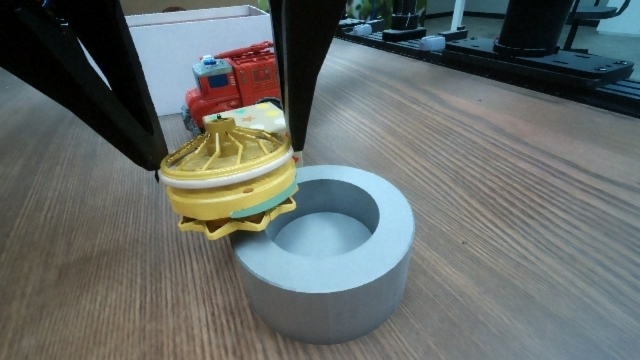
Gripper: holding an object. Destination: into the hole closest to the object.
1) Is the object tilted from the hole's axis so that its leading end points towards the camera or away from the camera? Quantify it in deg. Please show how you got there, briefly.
If it were straight, the object would be seen about 53° from end-on
It's seen about 64° from end-on
Its top leans 64 - 53 = 11° away from the camera, so its leading end points towards the camera
So: towards, 11°
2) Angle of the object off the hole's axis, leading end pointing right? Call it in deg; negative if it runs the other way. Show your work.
Leading end at (241, 204)
30 mm back along its center line: (223, 135)
If it were straight, that would be at (224, 140)
The difference has a component of 1.5 px left
At about 2.78 px/mm, that's 1.5 / 2.78 = 0.5 mm
Its top leans asin(0.5 / 30) = 1° that way, so its leading end points right
So: 1
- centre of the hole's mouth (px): (320, 211)
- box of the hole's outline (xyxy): [263, 179, 379, 257]
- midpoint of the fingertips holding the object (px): (229, 155)
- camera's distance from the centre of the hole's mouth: 13.3 cm
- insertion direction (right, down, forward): [0.06, 0.82, 0.57]
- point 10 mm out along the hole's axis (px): (319, 194)
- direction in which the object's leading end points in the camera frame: [0.11, 0.90, 0.41]
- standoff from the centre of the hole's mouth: 10.0 mm
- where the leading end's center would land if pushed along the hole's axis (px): (246, 222)
